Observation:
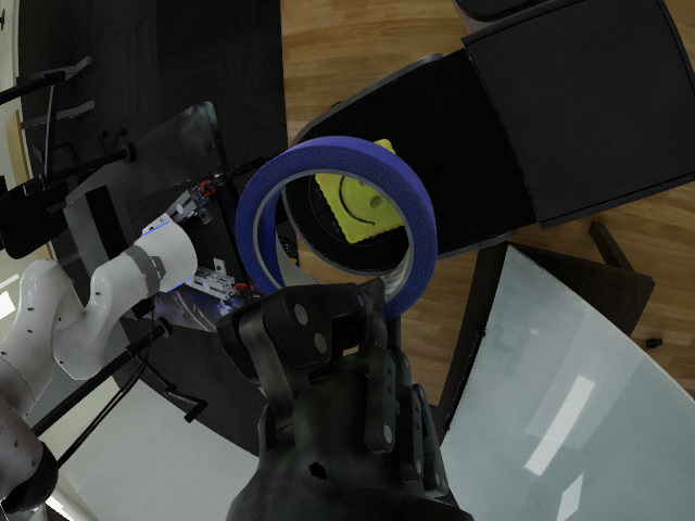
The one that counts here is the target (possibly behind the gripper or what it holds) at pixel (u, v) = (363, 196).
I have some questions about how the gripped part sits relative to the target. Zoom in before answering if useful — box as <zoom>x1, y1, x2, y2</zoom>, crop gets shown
<zoom>210, 70, 520, 380</zoom>
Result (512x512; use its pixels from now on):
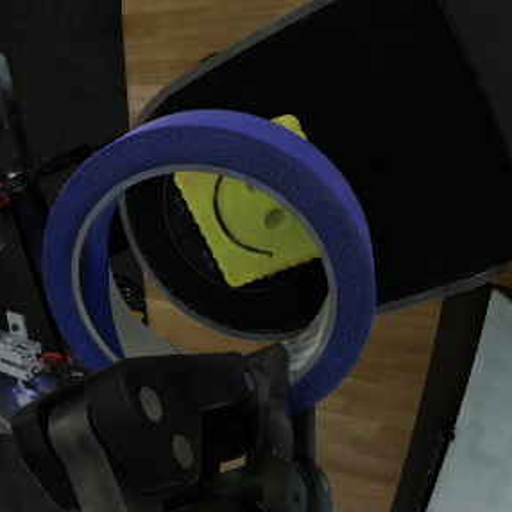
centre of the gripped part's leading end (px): (215, 263)
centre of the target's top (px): (253, 208)
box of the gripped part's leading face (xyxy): [74, 109, 372, 386]
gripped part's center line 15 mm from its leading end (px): (205, 284)
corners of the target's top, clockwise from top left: (169, 173), (279, 114), (344, 249), (229, 291)
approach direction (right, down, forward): [0.43, -0.43, 0.80]
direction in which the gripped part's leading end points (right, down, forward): [0.20, -0.50, 0.84]
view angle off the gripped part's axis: 28°
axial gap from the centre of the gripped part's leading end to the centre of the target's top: 24.5 mm
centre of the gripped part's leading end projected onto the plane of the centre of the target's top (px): (245, 240)
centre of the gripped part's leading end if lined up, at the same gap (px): (223, 228)
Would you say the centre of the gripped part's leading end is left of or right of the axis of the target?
left
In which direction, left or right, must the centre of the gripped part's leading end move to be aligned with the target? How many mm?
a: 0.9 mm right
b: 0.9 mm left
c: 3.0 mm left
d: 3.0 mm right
d
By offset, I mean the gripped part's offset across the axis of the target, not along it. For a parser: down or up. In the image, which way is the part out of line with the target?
down
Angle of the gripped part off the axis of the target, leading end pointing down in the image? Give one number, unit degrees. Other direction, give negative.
-3
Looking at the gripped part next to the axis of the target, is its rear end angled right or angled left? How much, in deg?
right, 14°
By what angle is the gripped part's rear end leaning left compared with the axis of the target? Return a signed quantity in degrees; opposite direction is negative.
-14
